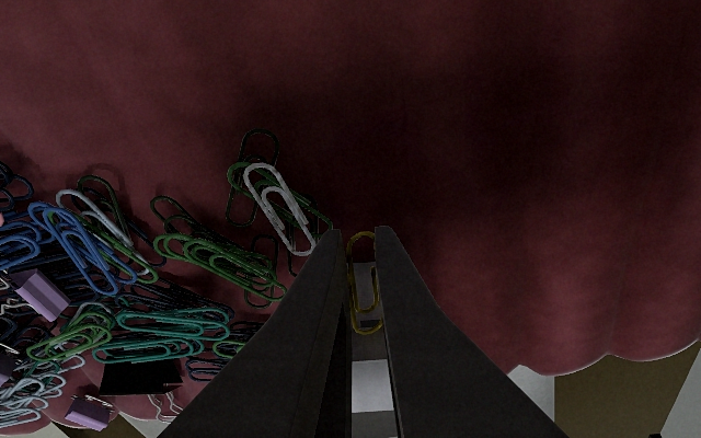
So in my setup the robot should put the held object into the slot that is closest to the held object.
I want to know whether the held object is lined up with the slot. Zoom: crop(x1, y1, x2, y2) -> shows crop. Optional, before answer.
crop(290, 200, 460, 370)
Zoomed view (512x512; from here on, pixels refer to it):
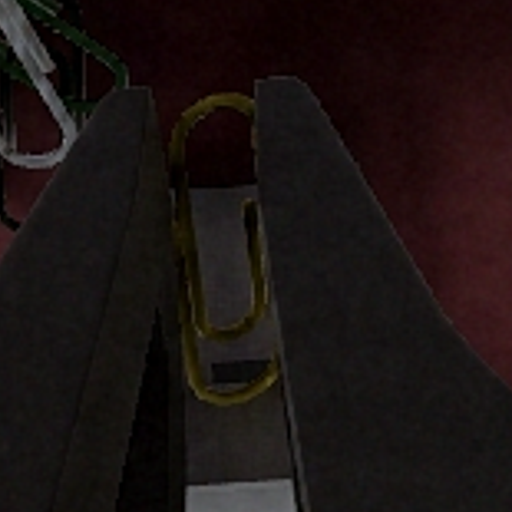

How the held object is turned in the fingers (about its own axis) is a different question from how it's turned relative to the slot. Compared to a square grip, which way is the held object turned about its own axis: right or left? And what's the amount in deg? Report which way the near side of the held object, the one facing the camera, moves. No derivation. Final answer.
21.9° right

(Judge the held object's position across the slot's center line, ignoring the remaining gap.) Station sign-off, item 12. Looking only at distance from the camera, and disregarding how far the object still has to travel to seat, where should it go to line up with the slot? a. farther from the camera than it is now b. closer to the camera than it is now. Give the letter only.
a

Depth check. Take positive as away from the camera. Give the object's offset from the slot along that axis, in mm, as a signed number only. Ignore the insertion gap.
-3

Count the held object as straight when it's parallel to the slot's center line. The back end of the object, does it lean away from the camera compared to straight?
Yes

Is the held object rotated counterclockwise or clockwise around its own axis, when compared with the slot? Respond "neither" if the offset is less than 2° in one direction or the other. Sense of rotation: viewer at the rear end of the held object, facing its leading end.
counterclockwise

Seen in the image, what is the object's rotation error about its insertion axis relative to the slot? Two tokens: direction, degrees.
anticlockwise 21.3
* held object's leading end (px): (243, 399)
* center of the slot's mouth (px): (264, 369)
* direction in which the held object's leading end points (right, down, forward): [0.11, 0.81, 0.57]

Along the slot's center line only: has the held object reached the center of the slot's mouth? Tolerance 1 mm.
yes
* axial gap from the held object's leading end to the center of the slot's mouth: 1 mm
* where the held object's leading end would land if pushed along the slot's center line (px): (244, 405)
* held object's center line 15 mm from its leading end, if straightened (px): (229, 271)
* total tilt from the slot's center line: 5.3°
